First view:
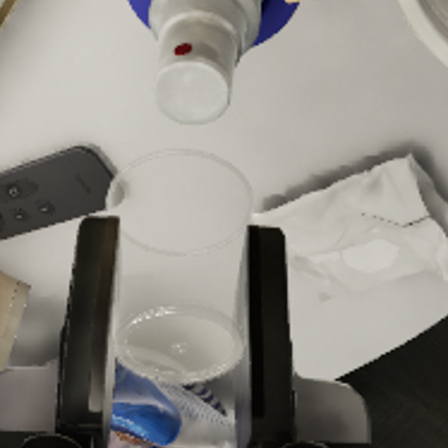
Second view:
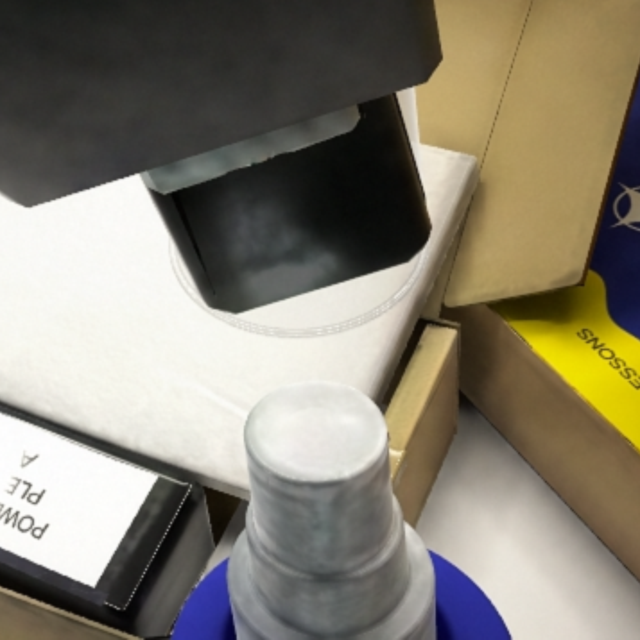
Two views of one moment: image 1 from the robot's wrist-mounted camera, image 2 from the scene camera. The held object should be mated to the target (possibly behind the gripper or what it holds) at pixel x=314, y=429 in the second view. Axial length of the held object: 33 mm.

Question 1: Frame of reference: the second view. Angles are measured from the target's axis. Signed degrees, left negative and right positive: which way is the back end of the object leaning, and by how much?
+1.9°
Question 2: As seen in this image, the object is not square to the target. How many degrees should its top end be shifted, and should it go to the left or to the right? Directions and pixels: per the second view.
1.9 degrees, to the left
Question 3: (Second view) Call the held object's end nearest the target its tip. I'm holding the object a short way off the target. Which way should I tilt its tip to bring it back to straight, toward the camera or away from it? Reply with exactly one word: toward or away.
toward
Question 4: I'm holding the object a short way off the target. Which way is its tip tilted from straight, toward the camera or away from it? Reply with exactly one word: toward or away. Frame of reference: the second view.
away
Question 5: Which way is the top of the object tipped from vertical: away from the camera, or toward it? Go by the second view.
toward
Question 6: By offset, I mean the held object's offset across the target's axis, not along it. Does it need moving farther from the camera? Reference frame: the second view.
Yes.
